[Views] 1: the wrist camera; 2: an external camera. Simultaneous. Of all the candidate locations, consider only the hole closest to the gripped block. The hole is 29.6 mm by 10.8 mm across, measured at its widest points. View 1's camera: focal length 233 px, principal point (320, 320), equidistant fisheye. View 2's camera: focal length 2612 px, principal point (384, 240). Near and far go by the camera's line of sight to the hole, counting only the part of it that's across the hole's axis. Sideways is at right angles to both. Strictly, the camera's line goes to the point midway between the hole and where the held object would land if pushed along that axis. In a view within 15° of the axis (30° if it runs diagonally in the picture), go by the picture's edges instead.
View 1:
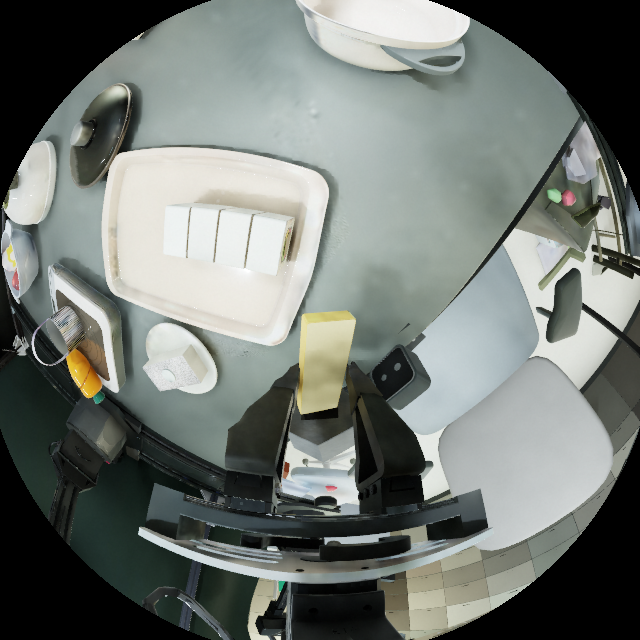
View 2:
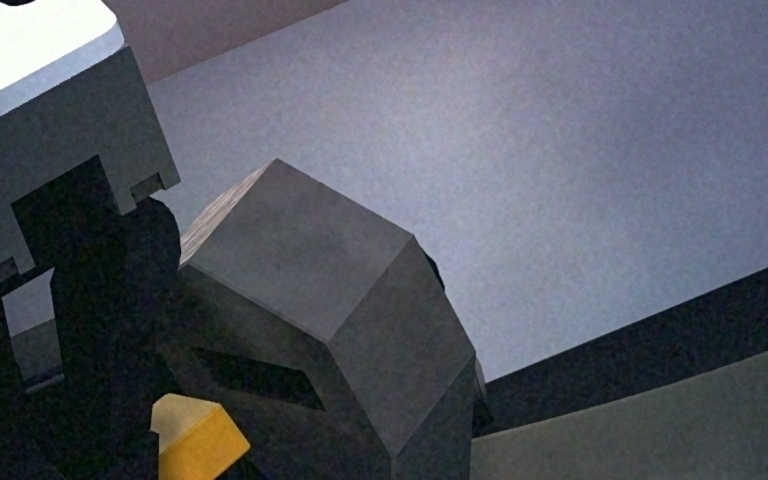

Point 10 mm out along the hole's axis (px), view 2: (226, 417)
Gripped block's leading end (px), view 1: (317, 406)
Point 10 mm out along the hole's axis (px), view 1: (317, 406)
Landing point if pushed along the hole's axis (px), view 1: (319, 416)
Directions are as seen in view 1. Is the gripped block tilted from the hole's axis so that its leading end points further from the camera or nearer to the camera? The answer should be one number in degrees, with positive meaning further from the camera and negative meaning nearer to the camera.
5
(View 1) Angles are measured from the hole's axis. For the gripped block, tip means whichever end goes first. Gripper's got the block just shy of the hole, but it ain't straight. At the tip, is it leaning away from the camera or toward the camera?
Away
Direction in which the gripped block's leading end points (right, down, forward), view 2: [0.73, -0.61, 0.31]
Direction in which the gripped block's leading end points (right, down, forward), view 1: [-0.09, 0.86, 0.50]
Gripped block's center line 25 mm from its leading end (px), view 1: (320, 383)
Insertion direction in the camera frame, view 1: [0.16, 0.87, 0.47]
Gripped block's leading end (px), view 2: (209, 418)
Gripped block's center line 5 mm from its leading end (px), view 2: (189, 435)
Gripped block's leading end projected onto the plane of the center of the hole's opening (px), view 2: (250, 368)
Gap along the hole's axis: 13 mm
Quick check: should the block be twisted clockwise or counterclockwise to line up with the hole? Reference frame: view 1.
clockwise
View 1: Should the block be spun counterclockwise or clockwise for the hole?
Clockwise
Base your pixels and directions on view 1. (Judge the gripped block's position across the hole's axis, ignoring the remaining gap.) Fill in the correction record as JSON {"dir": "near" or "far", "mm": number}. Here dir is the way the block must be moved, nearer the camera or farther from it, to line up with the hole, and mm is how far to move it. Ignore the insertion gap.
{"dir": "far", "mm": 3}
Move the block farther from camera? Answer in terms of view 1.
Yes
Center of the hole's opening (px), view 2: (257, 378)
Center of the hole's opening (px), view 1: (319, 414)
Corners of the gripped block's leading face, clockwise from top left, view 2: (167, 391), (221, 402), (254, 446), (198, 433)
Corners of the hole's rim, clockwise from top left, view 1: (302, 410), (338, 407), (338, 417), (300, 420)
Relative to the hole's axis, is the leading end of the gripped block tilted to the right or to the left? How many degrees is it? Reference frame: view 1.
14° left
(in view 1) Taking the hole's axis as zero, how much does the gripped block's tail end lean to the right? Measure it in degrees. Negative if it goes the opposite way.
14
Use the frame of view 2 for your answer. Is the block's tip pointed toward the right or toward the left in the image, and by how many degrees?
Toward the right, 10°
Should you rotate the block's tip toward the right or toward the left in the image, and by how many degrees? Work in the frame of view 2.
Toward the left, 10°
